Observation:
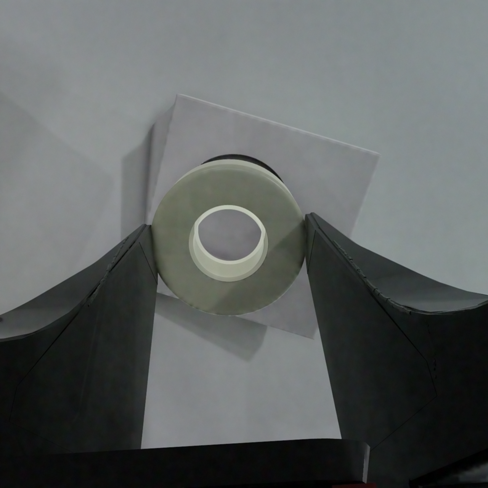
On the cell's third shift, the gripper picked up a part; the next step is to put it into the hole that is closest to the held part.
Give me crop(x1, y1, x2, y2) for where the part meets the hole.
crop(110, 40, 410, 340)
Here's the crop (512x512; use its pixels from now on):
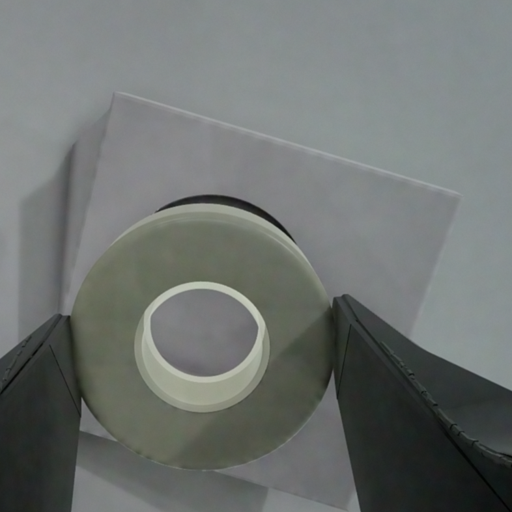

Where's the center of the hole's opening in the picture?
(211, 293)

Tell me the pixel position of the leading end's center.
(204, 324)

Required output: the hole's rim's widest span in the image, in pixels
196

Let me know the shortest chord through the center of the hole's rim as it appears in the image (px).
189

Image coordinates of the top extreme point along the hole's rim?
(210, 194)

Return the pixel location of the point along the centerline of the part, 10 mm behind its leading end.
(203, 337)

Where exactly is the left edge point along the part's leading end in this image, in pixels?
(83, 324)

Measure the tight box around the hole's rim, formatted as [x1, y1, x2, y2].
[115, 194, 309, 386]

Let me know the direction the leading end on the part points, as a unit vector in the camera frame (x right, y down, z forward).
[0.00, -0.26, 0.97]

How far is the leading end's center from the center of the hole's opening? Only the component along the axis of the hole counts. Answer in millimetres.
Hard to tell from nearly end-on: roughly 43 to 66 mm. A look from the side would help.

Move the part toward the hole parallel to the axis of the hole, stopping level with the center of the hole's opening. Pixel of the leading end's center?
(229, 274)

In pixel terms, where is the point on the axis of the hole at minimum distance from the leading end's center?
(181, 349)

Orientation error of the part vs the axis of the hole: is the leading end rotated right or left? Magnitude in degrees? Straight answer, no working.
6° left

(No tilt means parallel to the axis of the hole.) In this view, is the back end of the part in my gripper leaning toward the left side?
No

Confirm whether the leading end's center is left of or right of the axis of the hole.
Right

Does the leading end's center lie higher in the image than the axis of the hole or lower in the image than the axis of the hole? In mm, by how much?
5.2 mm higher

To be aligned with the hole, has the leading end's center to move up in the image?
No

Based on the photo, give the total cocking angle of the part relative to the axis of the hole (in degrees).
6
